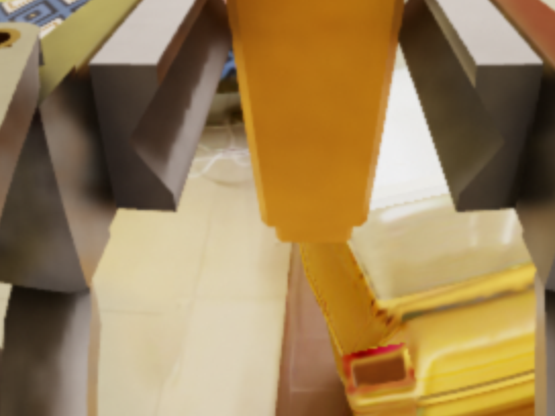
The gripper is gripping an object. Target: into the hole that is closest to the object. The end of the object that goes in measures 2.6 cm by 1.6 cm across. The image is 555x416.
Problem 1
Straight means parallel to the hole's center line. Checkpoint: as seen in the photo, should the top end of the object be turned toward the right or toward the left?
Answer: left

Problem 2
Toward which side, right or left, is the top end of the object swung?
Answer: right

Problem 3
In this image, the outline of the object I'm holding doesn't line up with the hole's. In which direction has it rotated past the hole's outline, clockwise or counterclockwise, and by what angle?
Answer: Clockwise, 6°.

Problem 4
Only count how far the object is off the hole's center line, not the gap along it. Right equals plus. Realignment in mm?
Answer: 12.7 mm

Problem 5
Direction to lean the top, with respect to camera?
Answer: Away from the camera.

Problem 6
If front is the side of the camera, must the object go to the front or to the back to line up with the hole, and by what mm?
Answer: To the front, 7.2 mm.
